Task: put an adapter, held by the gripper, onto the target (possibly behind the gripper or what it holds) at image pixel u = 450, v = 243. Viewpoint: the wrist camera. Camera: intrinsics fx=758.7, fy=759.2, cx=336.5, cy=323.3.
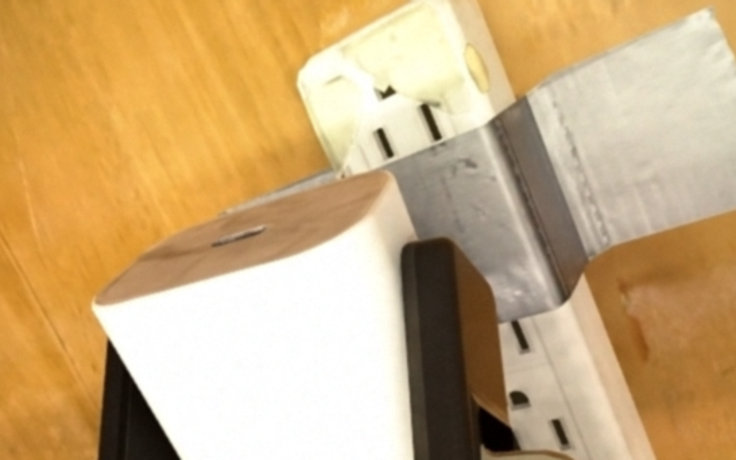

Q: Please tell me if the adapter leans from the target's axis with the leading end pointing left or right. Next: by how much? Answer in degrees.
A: left, 7.4 degrees
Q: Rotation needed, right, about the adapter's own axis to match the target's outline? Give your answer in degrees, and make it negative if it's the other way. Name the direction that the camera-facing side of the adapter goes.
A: -6.2
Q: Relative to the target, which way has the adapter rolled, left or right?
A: right
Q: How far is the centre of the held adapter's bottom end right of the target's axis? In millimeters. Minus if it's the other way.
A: 0.1
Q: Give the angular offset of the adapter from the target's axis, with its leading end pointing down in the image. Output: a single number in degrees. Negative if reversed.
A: -7.2
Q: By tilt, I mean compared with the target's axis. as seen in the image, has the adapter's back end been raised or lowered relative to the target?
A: it's been lowered.
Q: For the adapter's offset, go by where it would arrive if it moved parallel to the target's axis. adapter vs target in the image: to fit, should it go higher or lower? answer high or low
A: low
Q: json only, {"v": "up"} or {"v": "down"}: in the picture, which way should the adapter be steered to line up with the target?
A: {"v": "down"}
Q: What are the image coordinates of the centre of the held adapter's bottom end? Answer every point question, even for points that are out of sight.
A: [328, 316]
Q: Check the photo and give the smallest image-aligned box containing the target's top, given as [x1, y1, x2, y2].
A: [344, 119, 561, 348]
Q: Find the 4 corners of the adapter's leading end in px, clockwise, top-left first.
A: [183, 226], [379, 165], [470, 405], [288, 433]
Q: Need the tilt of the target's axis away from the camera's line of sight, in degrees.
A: 23.3 degrees
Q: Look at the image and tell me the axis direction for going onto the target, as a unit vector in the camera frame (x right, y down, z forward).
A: [0.40, -0.38, 0.83]
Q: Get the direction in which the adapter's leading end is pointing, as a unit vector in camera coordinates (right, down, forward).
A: [0.28, -0.51, 0.82]
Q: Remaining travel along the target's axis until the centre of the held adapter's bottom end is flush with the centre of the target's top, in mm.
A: 72.6 mm
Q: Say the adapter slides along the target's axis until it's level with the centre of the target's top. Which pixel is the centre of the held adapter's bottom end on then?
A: [452, 204]
